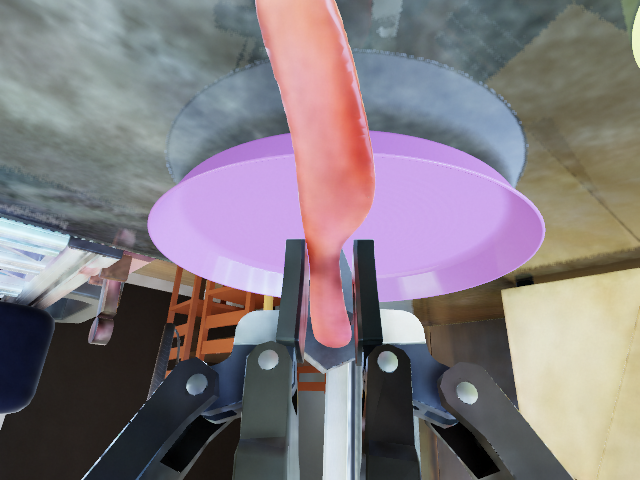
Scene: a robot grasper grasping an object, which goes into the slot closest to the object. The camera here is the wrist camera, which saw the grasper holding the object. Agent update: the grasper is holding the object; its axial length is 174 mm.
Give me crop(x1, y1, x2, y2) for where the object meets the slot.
crop(250, 260, 400, 410)
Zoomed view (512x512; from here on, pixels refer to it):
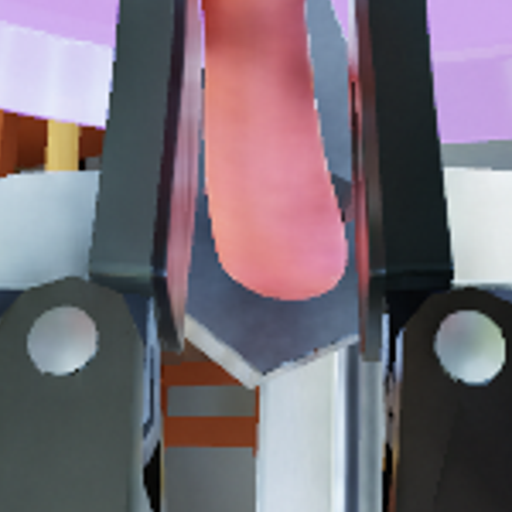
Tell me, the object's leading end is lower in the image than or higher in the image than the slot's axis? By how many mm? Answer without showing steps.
15.6 mm lower
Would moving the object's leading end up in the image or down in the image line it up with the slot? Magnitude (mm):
15.6 mm up
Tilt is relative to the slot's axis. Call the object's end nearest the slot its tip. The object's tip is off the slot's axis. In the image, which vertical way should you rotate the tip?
Up
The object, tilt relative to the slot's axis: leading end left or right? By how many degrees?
5° right
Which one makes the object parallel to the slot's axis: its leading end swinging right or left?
left
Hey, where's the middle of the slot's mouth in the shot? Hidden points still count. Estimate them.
(281,193)
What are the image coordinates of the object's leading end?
(283,293)
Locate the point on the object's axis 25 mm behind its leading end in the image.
(281,224)
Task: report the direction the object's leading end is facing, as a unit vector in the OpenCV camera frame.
[0.04, 0.60, 0.80]
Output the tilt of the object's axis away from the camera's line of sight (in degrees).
22
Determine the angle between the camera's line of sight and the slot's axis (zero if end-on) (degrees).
12
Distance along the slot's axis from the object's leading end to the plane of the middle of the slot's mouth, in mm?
Hard to tell from nearly end-on: probably 0 to 15 mm. A look from the side would help.
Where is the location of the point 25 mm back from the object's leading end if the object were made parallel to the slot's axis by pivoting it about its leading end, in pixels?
(297,269)
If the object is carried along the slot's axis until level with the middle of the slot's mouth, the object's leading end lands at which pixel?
(283,293)
